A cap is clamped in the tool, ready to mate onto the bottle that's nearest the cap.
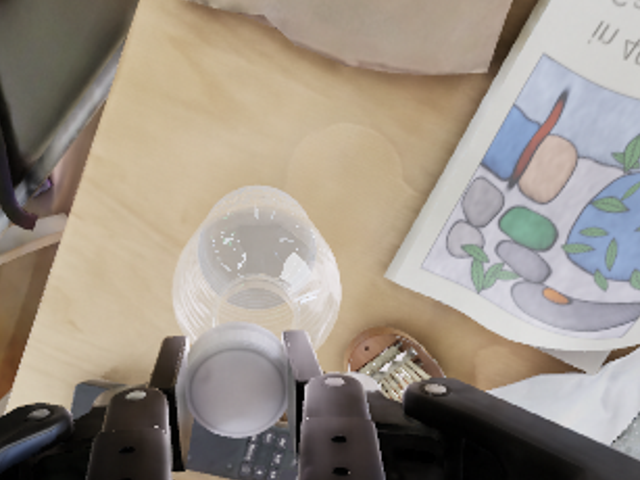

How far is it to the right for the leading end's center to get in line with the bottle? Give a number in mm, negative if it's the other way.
4.2
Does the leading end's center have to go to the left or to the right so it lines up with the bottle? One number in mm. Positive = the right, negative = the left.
4.2
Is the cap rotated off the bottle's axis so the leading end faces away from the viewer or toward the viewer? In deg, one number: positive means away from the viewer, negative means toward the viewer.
-3.8
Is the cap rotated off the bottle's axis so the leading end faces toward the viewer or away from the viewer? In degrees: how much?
toward, 3.8°
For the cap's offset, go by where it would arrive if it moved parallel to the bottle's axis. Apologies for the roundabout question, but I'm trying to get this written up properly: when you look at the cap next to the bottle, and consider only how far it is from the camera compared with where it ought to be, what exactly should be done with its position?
Move it closer to the camera
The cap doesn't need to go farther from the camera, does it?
No, it doesn't.
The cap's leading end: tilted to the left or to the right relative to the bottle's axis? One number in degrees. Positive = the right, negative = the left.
-2.6
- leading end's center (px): [237, 371]
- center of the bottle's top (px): [255, 318]
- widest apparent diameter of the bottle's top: 89 px
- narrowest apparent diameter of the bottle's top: 85 px
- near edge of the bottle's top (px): [258, 274]
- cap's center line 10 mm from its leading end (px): [237, 388]
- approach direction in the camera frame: [0.06, -0.29, 0.95]
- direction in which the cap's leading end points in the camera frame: [0.02, -0.36, 0.93]
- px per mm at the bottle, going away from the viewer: 3.1
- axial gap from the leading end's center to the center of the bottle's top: 30.0 mm
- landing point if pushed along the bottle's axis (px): [240, 337]
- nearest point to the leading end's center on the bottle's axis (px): [254, 348]
